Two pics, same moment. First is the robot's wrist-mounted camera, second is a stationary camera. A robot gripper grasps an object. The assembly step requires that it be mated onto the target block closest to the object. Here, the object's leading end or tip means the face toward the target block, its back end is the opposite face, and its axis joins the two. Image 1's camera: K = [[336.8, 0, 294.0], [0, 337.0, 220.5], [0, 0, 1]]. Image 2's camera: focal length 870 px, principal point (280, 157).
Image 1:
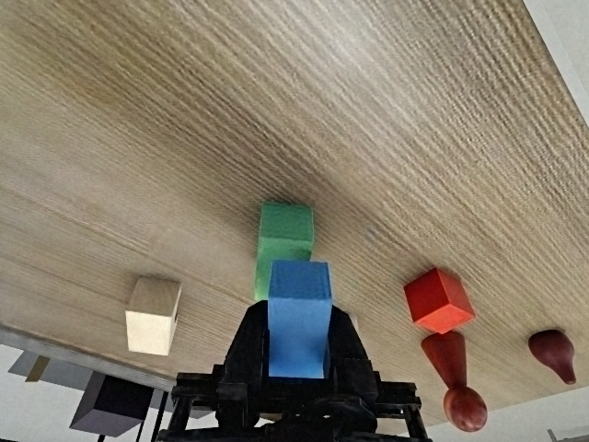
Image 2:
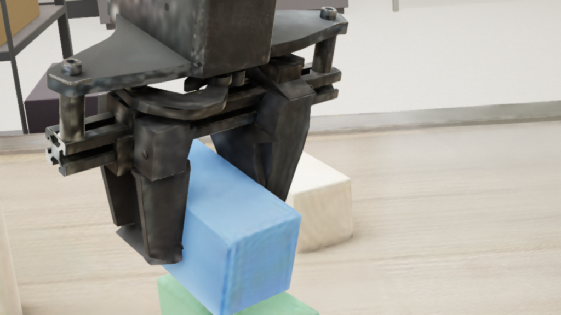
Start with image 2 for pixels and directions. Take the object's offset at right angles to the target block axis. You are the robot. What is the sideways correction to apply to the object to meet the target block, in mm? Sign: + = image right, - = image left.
+9.8 mm
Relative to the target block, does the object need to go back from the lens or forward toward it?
Back from the lens, 2.1 mm.
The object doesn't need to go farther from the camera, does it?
Yes, it does.
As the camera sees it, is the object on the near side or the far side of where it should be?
the near side
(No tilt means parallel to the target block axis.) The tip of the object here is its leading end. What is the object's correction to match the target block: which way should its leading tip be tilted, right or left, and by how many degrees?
Right, 10 degrees
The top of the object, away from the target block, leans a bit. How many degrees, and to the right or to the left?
10° to the right
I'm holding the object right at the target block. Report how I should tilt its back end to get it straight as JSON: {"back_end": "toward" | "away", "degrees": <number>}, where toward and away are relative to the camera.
{"back_end": "away", "degrees": 11}
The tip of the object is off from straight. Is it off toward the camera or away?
away
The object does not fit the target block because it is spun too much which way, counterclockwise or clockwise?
counterclockwise
